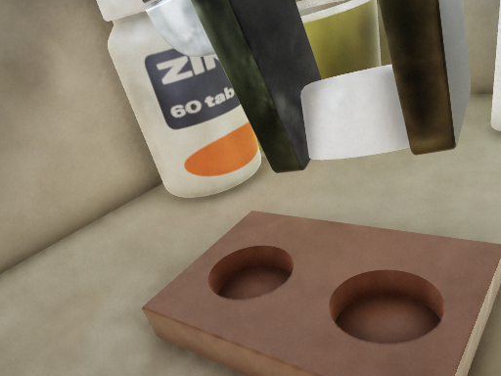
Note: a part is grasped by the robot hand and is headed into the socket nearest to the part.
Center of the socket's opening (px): (384, 303)
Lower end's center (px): (368, 147)
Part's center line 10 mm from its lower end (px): (363, 95)
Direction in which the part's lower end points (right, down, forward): [0.18, 0.92, 0.34]
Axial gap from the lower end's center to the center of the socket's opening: 36 mm
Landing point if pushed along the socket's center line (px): (381, 281)
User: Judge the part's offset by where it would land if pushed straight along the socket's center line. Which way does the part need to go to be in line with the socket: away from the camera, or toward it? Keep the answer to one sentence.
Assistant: It needs to go toward the camera.
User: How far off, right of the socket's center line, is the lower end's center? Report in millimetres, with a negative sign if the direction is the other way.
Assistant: 0
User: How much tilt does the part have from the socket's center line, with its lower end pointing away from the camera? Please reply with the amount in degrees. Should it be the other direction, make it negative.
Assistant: -15.5
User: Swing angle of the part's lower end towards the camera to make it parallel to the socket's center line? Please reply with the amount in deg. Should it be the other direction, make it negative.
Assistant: -15.5
